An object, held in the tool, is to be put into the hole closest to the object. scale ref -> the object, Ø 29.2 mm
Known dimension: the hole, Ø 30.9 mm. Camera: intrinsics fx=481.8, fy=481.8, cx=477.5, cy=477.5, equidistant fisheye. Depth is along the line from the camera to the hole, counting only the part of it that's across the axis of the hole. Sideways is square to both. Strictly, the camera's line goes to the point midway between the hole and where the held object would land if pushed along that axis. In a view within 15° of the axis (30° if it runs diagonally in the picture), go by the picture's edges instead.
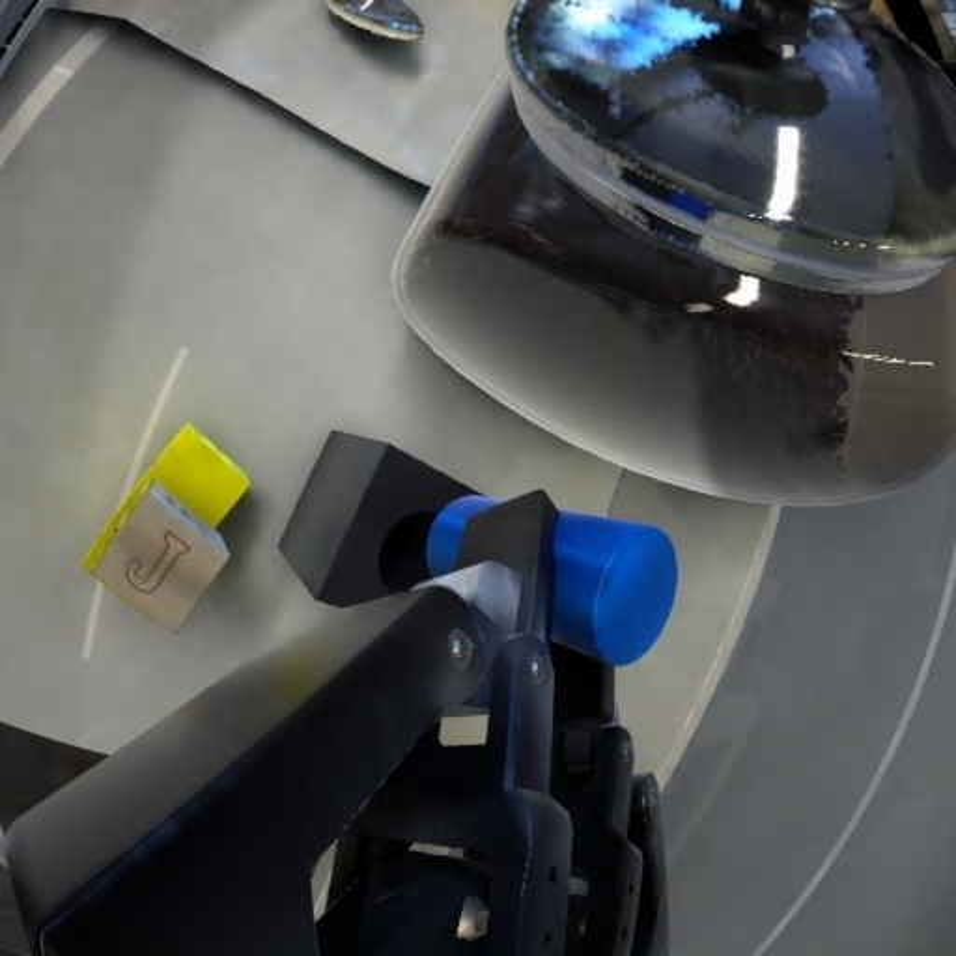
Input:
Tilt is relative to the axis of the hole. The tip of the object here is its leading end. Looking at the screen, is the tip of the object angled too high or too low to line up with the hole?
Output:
Too low

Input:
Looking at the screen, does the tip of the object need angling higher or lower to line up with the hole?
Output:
Higher

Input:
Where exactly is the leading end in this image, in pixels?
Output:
(469, 545)

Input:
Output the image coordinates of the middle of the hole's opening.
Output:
(421, 557)

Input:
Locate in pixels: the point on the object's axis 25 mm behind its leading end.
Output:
(526, 564)

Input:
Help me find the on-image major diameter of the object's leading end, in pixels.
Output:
100

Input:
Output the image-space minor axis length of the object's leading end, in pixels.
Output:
80

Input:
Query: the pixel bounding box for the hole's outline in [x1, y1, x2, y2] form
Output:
[378, 511, 461, 601]

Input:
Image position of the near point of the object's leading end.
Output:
(431, 523)

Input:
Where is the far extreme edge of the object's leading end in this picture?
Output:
(502, 564)

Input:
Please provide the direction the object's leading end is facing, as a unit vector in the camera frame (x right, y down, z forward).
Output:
[-0.59, -0.07, 0.81]

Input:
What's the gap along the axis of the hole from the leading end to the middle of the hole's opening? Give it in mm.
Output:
21.2 mm

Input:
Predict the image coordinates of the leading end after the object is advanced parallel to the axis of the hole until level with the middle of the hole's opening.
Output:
(432, 527)

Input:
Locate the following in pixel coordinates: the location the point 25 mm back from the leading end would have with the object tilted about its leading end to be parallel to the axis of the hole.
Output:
(524, 572)
